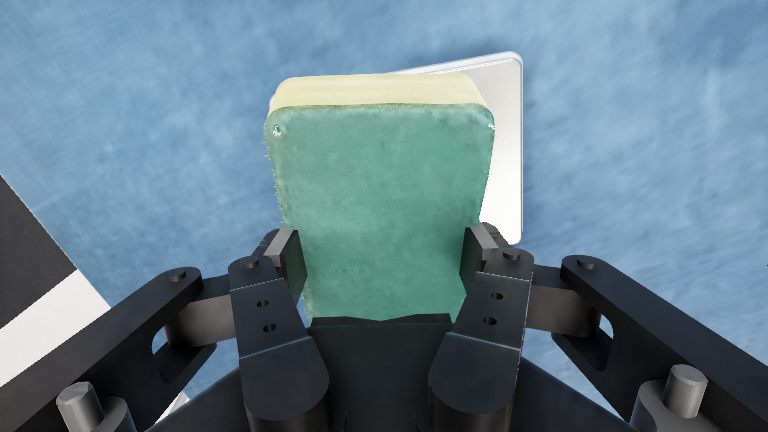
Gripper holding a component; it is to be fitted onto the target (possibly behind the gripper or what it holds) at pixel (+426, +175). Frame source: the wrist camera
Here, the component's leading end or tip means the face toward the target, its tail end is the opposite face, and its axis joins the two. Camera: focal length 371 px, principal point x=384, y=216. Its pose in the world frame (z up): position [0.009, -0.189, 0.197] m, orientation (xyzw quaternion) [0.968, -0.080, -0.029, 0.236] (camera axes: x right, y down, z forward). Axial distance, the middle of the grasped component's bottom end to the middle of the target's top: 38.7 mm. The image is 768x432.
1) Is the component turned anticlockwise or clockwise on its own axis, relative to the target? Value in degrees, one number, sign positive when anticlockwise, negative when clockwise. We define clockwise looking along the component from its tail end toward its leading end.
-8
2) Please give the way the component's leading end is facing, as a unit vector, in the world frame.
[0.03, 0.17, -0.99]
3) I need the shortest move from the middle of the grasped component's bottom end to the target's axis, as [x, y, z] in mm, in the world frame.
[22.7, -5.3, 0.0]
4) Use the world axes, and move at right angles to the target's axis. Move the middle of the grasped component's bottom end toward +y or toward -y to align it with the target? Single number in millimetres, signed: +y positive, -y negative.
-5
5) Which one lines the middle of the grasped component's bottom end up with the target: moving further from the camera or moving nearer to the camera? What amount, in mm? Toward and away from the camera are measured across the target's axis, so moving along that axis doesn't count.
4 mm further
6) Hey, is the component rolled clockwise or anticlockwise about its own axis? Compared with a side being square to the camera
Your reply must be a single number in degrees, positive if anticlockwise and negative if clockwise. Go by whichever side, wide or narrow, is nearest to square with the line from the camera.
4
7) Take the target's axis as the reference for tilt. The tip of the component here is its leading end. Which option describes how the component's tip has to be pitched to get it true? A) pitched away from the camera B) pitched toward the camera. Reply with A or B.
A
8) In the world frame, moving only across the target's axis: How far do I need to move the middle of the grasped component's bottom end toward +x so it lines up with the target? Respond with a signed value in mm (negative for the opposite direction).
23
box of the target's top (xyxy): [310, 54, 523, 266]
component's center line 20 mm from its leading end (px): x=378, y=236
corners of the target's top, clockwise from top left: x=310, y=92, x=523, y=54, x=523, y=244, x=353, y=266
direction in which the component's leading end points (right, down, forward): [0.01, -0.60, 0.80]
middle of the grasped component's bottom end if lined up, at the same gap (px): x=434, y=209
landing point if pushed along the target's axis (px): x=381, y=173
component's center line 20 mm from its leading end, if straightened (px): x=378, y=228
